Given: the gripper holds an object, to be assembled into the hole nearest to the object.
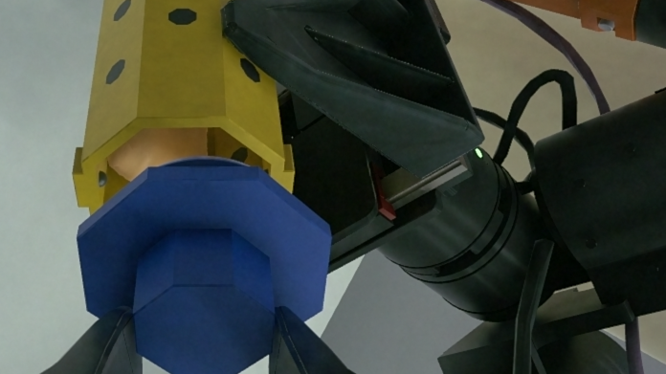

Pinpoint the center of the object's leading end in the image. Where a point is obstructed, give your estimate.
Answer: (204,223)
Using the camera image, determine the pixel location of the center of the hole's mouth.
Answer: (183,189)
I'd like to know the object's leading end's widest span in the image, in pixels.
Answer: 177
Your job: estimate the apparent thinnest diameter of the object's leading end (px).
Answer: 134
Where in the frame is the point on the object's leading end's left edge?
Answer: (115,223)
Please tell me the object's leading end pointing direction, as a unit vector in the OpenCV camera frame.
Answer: [0.01, -0.59, 0.81]
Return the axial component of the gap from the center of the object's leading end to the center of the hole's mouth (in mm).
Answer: 20.7
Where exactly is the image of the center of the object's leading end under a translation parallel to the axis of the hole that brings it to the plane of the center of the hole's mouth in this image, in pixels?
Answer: (203,151)
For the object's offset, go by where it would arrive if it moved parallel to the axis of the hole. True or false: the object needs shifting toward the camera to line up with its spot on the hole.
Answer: False
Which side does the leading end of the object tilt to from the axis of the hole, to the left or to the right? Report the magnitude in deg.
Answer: 0.9° right
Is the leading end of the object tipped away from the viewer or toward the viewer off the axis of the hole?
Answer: Away
